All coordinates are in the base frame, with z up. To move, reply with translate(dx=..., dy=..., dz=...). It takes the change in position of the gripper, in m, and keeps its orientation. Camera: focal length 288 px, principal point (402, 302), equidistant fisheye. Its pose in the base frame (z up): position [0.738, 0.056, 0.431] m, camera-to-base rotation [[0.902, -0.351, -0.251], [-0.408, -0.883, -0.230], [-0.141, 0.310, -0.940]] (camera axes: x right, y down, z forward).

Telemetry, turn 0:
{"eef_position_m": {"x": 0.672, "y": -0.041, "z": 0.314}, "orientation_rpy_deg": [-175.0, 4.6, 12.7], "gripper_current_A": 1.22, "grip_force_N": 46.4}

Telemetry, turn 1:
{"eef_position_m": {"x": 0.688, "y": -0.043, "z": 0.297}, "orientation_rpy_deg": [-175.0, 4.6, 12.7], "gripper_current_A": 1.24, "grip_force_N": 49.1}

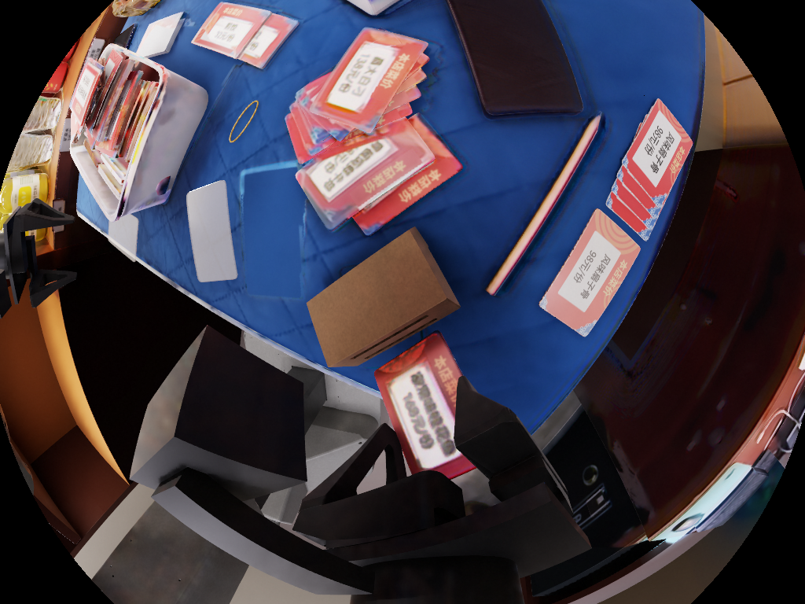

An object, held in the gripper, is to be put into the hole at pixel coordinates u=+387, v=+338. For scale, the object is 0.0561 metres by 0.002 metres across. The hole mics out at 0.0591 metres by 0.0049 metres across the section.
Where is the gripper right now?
{"x": 0.688, "y": -0.043, "z": 0.297}
